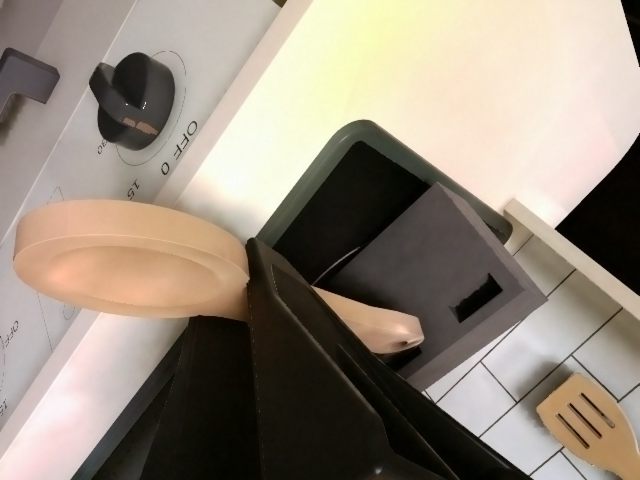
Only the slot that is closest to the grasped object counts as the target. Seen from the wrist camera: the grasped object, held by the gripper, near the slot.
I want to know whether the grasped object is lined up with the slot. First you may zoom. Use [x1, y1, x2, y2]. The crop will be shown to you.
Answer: [270, 250, 490, 470]
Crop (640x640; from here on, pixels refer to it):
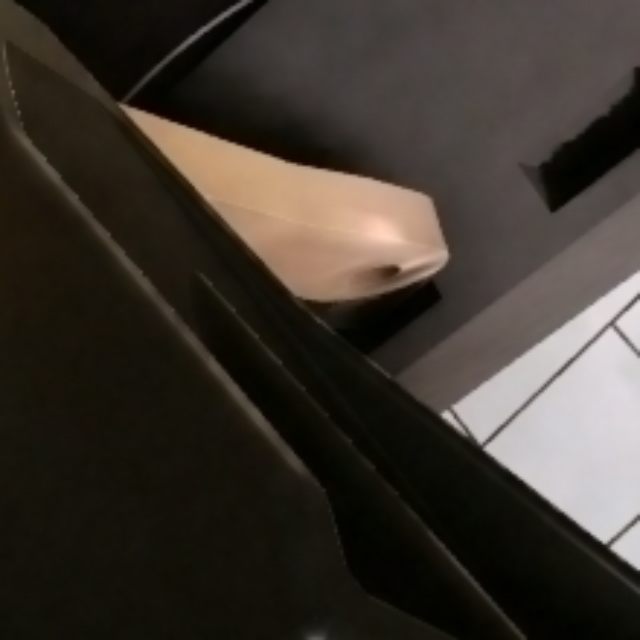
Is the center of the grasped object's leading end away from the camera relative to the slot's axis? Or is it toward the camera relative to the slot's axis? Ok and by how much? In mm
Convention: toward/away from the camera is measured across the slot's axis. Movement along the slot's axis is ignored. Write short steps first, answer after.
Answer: Leading end at (401,257), slot at (372,313)
Gap along the axis ≈ 8.2 mm
Pushed straight in, it lands at (429,260)
Its miss has a component of 55.0 px toward the camera
Scale that way ≈ 6.14 px/mm
Offset = 55.0 / 6.14 = 9.0 mm
Answer: toward, 9.0 mm
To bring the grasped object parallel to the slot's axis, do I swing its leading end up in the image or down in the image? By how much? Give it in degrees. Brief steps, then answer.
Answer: Leading end at (401,257)
30 mm back along its center line: (289,225)
If it were straight, that would be at (284,244)
The difference has a component of 19.7 px up in the image
At about 8.16 px/mm, that's 19.7 / 8.16 = 2.4 mm
Its back end leans asin(2.4 / 30) = 5° that way, so its leading end points down in the image
Answer: up, 5°
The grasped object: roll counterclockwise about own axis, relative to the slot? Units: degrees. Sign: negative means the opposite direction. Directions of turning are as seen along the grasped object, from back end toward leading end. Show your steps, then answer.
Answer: Across its leading end, its midline runs from (393,230) to (409,284)
Matched to the slot, that would run from (387,234) to (415,281)
So it's rolled about 15° clockwise
Answer: -15
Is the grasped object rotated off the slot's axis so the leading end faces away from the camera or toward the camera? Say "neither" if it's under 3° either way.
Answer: neither
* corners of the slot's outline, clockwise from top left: (305,327), (410,244), (442,298), (334,380)
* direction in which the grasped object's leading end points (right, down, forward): [0.60, 0.28, 0.75]
